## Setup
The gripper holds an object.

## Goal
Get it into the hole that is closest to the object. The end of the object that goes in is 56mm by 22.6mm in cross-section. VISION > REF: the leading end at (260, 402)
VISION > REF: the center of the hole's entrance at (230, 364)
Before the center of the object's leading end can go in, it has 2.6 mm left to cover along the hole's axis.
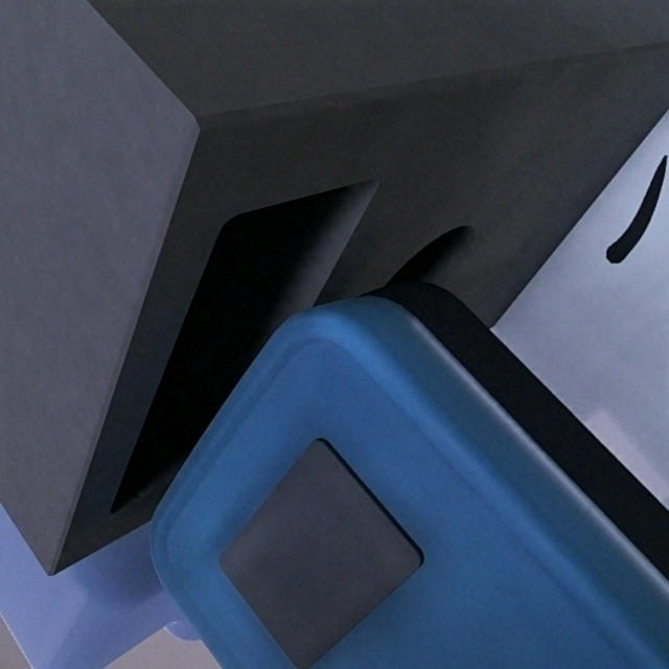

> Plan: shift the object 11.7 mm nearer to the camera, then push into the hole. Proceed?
Not yet. Roll the object 9° anticlockwise, as seen from its tail end. Then make that move, and guide it straight in.

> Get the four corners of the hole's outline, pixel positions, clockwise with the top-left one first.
(223, 218), (385, 173), (234, 448), (107, 516)

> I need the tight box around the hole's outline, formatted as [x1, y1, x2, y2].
[107, 173, 385, 516]

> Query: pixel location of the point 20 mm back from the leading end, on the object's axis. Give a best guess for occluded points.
(355, 515)

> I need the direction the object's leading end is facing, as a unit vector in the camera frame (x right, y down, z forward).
[-0.64, -0.71, 0.28]

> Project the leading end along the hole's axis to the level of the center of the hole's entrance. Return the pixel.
(249, 388)

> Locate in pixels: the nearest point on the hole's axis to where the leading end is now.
(242, 379)
